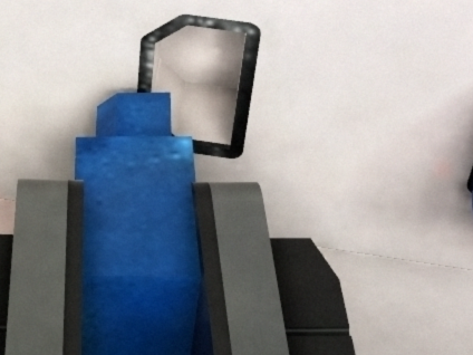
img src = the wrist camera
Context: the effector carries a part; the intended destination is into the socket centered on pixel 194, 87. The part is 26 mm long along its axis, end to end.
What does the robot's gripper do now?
Tilt the part's rear end 10° to the left, pivoting on its leading end. Move the part 6.0 mm to the right and 8.2 mm nearer to the camera. Then slide it straight in.
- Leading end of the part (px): (130, 143)
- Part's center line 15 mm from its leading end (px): (134, 248)
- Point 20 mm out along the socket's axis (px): (172, 227)
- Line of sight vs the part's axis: 48°
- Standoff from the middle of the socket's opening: 2.6 mm
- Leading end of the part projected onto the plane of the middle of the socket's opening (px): (133, 126)
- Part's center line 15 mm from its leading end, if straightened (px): (109, 247)
